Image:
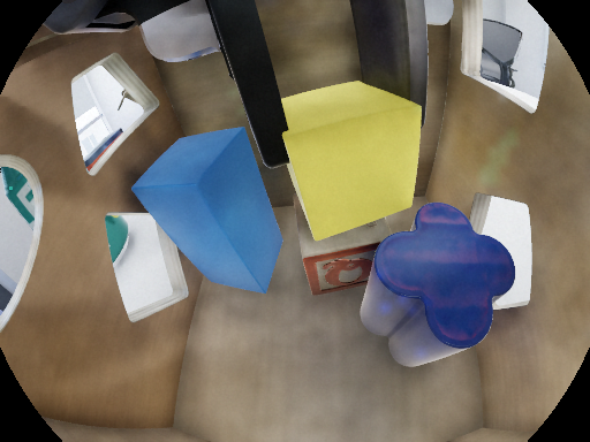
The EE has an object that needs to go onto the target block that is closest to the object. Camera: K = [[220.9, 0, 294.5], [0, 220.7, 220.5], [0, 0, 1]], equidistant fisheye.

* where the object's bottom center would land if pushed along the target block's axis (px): (346, 210)
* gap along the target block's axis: 8.4 mm
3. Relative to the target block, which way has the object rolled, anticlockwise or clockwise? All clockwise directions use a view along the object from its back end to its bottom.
anticlockwise
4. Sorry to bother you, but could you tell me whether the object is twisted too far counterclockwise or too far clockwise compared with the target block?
Counterclockwise
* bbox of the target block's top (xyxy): [291, 178, 397, 259]
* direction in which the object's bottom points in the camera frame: [0.24, 0.67, 0.70]
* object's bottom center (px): (346, 192)
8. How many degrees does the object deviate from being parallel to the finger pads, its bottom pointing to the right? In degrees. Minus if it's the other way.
2
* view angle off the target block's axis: 43 degrees
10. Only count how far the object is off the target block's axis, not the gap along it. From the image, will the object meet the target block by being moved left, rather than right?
Yes
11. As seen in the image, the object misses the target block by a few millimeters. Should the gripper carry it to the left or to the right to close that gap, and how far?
To the left, 2.5 mm
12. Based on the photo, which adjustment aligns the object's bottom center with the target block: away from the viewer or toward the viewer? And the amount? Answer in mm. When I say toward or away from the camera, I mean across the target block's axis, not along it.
1.1 mm toward
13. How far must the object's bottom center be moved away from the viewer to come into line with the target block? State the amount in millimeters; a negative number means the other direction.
-1.1
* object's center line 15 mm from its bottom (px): (341, 150)
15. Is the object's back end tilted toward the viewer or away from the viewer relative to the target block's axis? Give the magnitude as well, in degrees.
1 degree away
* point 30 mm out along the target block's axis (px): (334, 131)
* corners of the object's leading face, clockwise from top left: (292, 181), (366, 157), (412, 207), (315, 242)
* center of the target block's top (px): (339, 212)
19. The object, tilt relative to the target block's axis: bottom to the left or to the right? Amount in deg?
4 degrees right
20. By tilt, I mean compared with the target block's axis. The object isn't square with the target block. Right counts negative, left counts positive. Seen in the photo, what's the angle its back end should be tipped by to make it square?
-4°
